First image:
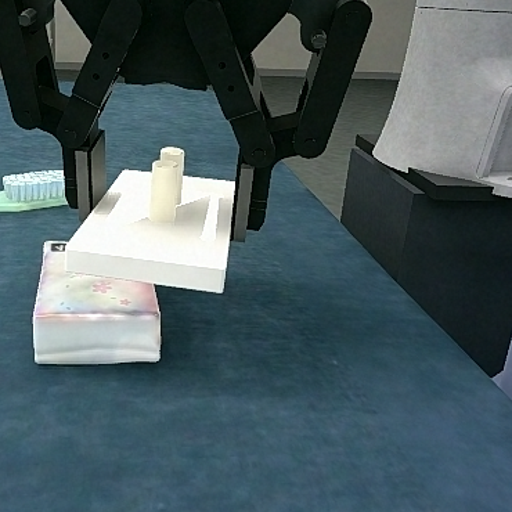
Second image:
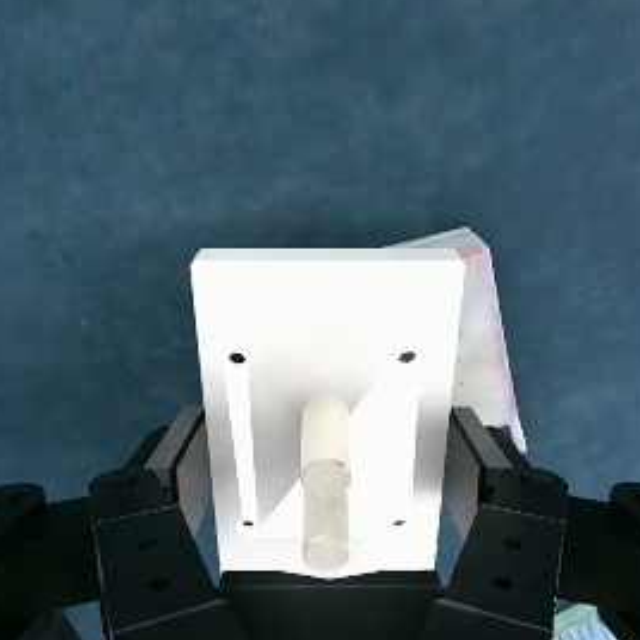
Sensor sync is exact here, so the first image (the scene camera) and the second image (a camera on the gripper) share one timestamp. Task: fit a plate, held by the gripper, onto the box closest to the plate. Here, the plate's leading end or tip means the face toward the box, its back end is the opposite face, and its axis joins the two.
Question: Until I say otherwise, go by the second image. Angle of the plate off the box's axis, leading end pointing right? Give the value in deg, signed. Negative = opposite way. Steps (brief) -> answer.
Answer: Leading end at (327, 427)
30 mm back along its center line: (328, 506)
If it were straight, that would be at (330, 507)
The difference has a component of 1.9 px left
At about 4.57 px/mm, that's 1.9 / 4.57 = 0.4 mm
Its back end leans asin(0.4 / 30) = 1° that way, so its leading end points right
Answer: 1

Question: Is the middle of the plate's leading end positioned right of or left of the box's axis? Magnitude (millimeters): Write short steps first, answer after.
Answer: Leading end at (327, 427), box at (426, 380)
Gap along the axis ≈ 24.8 mm
Pushed straight on, it lands at (325, 380)
Its miss has a component of 98.6 px left
Scale that way ≈ 3.3 px/mm
Offset = 98.6 / 3.3 = 29.9 mm
Answer: 29.9 mm left

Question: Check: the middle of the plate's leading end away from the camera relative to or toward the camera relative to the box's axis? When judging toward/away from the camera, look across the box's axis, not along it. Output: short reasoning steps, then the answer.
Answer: The second image: leading end at (327, 427), box at (426, 380)
The first image: leading end at (163, 230), box at (96, 272)
Let g be the gap along the axis, d the offset away from the second image's camera, and s the offset to the right in the second image
s ≈ -29.8 mm
In the second image it looks 3.8 mm out along the axis: 0.53 g + 0.84 d + 0.13 s = 3.8
In the first image it looks 18.3 mm out along the axis: 0.89 g + 0.46 d + 0.03 s = 18.3
Solving: g = 25.0 mm, d = -6.6 mm
Answer: toward

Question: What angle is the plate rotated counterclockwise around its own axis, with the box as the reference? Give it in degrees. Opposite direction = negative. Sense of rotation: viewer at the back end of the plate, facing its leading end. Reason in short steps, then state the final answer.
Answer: Across its leading end, its midline runs from (215, 428) to (439, 427)
Matched to the box, that would run from (221, 453) to (437, 401)
So it's rolled about 16° clockwise
Answer: -16

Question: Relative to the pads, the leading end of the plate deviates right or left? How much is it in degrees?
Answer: 0°

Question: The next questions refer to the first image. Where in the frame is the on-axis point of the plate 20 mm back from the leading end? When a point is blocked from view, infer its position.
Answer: (166, 188)

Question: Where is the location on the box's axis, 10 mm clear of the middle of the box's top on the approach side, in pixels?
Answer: (96, 252)

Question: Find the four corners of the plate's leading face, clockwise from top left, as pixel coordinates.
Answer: (123, 187), (235, 200), (222, 294), (63, 272)

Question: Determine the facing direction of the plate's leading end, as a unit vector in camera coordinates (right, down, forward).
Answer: [-0.06, 0.95, 0.32]

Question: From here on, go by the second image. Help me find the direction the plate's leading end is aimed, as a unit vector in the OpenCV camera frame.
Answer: [-0.01, -0.41, 0.91]

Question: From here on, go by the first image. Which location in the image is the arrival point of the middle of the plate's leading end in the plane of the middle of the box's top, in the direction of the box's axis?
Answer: (160, 280)
